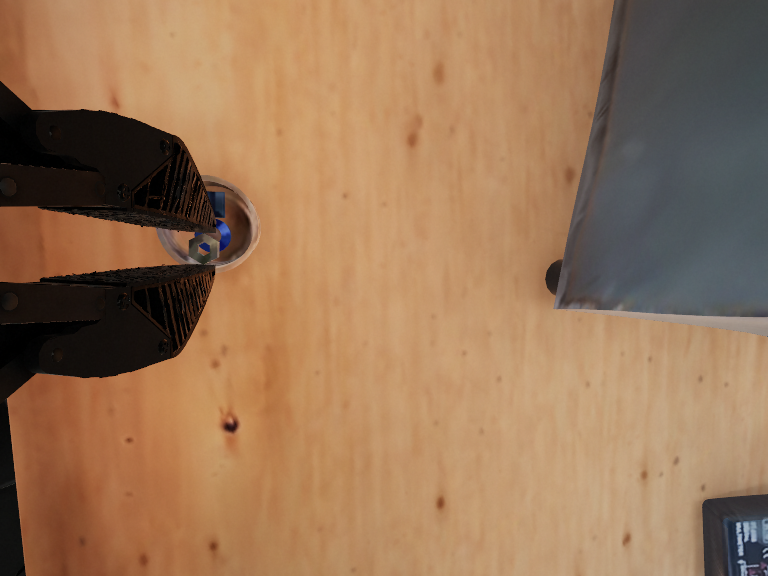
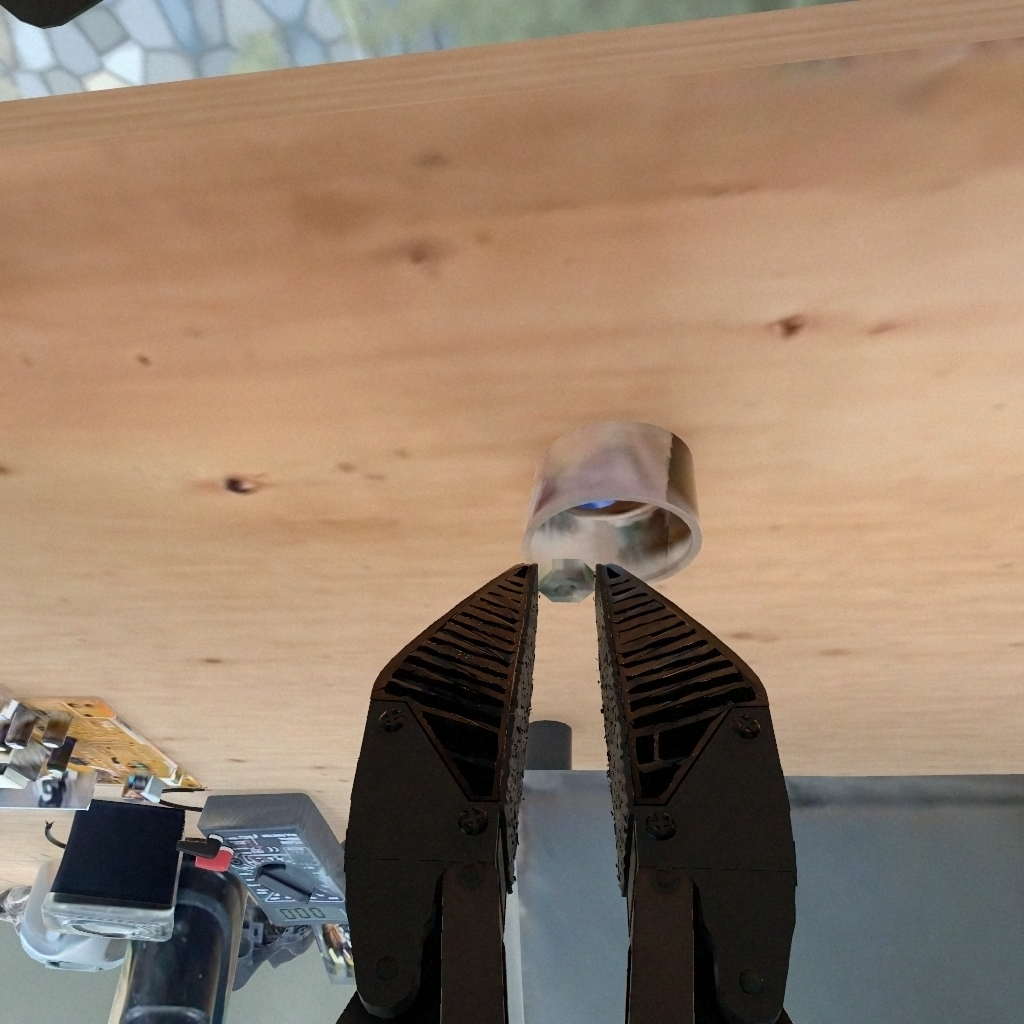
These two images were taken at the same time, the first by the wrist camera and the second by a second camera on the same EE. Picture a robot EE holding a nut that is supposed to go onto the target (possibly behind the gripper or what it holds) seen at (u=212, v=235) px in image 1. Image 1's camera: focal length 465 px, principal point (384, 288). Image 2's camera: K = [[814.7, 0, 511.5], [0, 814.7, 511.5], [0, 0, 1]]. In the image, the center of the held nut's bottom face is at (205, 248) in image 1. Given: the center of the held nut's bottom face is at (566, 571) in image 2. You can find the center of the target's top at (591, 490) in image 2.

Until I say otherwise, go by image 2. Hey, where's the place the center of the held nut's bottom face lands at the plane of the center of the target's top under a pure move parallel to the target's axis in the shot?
(566, 492)
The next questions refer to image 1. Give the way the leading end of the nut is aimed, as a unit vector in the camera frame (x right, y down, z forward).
[-0.19, -0.08, 0.98]
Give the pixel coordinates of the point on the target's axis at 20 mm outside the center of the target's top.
(204, 234)
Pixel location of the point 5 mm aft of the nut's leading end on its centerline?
(203, 248)
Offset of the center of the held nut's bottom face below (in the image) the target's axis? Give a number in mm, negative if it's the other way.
6.1
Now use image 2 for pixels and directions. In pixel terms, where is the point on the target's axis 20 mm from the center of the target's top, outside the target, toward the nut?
(592, 559)
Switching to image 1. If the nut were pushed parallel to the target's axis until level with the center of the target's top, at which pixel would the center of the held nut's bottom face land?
(213, 248)
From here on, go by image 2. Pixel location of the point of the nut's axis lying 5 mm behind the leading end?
(566, 590)
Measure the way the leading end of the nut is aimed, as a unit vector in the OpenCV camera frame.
[0.04, -0.81, 0.58]
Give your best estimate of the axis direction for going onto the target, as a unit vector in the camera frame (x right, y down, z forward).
[0.04, -0.82, 0.57]
